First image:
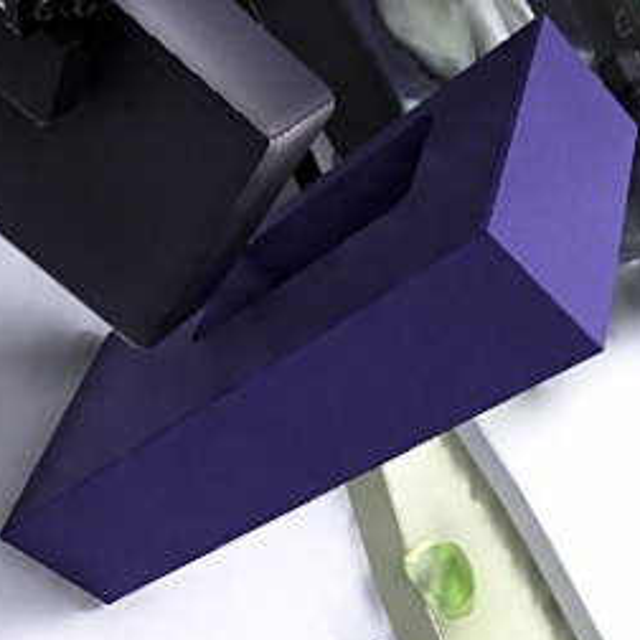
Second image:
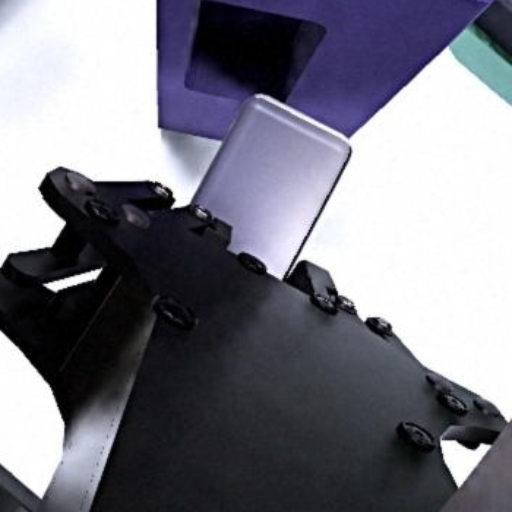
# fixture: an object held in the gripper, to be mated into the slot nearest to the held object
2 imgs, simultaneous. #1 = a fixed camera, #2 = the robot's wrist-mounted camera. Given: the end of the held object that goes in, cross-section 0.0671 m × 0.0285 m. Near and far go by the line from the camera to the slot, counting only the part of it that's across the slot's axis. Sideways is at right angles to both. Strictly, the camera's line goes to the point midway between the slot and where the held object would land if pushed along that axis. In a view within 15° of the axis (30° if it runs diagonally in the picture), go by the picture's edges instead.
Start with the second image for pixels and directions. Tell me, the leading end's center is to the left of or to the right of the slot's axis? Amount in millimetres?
Right, 16.4 mm
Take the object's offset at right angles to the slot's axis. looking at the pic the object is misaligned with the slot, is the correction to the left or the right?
to the left
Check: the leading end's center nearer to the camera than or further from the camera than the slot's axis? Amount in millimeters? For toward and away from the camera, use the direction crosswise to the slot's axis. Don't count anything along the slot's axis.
Further, 0.9 mm
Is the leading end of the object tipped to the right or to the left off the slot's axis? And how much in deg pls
Right, 18°
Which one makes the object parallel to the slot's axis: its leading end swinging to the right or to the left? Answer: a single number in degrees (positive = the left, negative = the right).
18
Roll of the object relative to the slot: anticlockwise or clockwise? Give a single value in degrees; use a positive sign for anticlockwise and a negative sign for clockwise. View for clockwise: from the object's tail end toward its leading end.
1
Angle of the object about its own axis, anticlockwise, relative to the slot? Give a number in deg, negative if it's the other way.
1
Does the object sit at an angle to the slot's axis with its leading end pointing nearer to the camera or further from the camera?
Nearer
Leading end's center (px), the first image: (241, 234)
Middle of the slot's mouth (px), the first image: (308, 231)
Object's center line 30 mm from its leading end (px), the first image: (123, 132)
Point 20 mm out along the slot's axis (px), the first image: (237, 167)
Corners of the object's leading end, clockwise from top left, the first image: (278, 146), (344, 100), (212, 303), (146, 357)
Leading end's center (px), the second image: (295, 117)
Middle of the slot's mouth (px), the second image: (244, 62)
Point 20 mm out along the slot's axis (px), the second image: (232, 129)
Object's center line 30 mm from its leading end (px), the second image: (244, 213)
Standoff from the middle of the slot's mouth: 13.5 mm
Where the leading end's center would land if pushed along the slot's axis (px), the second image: (301, 73)
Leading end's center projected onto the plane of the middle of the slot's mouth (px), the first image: (290, 278)
